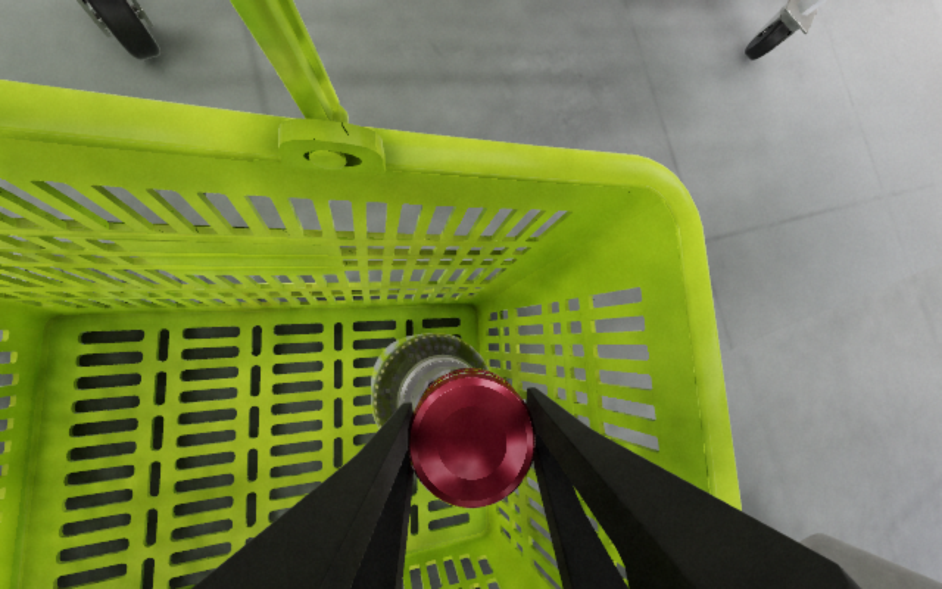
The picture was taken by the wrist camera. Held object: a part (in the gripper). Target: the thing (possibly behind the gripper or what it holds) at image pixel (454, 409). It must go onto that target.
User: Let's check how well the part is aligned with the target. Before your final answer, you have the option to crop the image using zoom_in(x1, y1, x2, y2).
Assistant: zoom_in(320, 310, 530, 520)
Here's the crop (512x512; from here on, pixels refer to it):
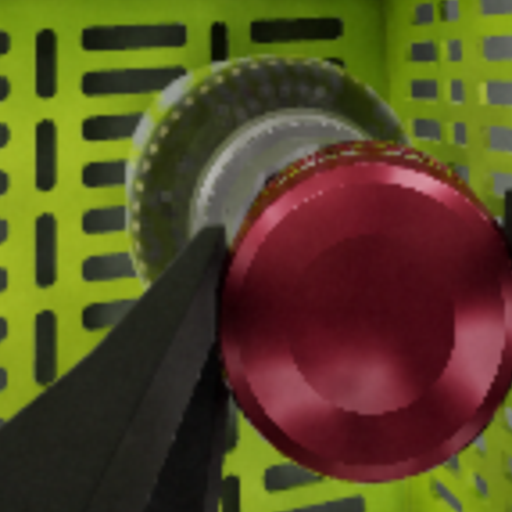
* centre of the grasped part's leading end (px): x=366, y=277
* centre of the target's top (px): x=327, y=242
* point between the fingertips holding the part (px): x=366, y=242
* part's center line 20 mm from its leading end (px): x=372, y=323
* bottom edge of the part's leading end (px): x=366, y=422
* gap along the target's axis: 23.3 mm
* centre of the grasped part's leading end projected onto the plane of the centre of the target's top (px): x=327, y=244
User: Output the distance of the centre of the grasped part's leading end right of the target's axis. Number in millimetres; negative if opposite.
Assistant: -0.1
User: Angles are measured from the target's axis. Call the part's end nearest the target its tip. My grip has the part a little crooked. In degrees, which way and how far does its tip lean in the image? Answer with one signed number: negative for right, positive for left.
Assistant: -15°
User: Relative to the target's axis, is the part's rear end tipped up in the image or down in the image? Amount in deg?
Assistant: down, 1 degree
